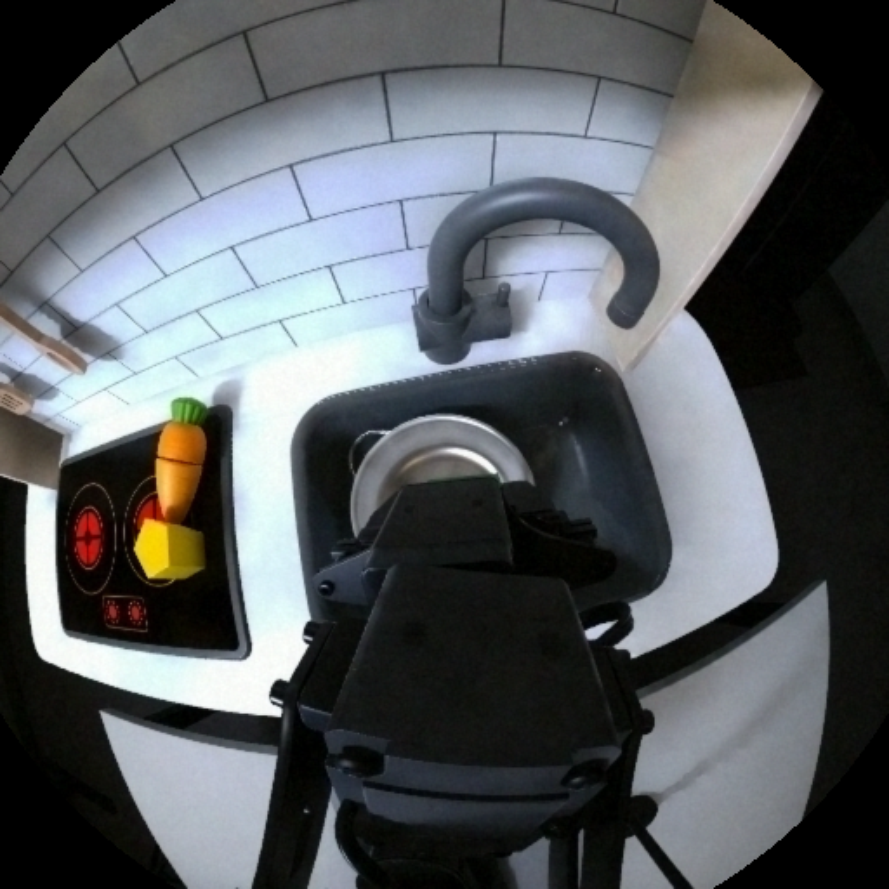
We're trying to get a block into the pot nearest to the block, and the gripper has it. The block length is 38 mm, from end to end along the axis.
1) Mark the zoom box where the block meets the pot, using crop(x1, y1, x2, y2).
crop(240, 330, 680, 770)
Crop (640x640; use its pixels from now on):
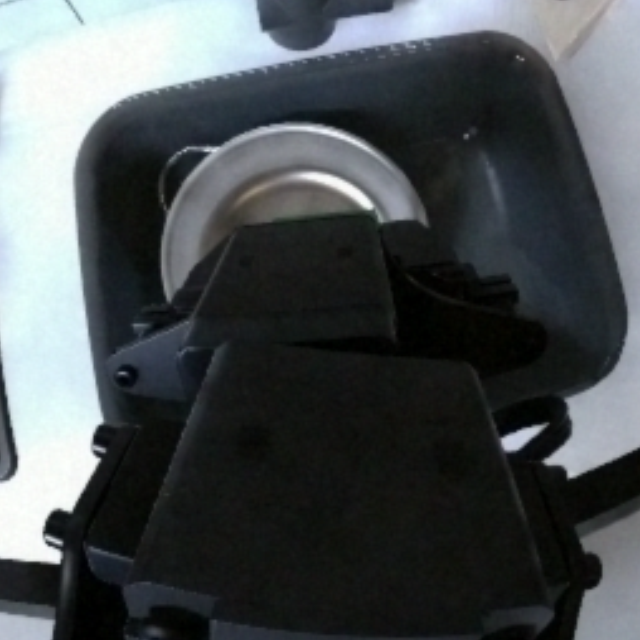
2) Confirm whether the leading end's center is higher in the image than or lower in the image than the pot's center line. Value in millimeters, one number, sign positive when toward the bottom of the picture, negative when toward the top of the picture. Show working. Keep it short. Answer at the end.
Leading end at [328, 248], pot at [295, 252]
Gap along the axis ≈ 36.4 mm
Pushed straight in, it lands at [326, 261]
Its miss has a component of 9.0 px toward the bottom of the picture
Scale that way ≈ 2.27 px/mm
Offset = 9.0 / 2.27 = 4.0 mm
Final answer: 4.0
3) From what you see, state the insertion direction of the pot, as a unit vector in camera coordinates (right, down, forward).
[0.03, 0.30, 0.95]
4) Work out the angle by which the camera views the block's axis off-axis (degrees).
13°
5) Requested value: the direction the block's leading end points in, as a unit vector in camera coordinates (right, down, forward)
[0.09, -0.07, 0.99]
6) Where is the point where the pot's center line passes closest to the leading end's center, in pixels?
[291, 238]
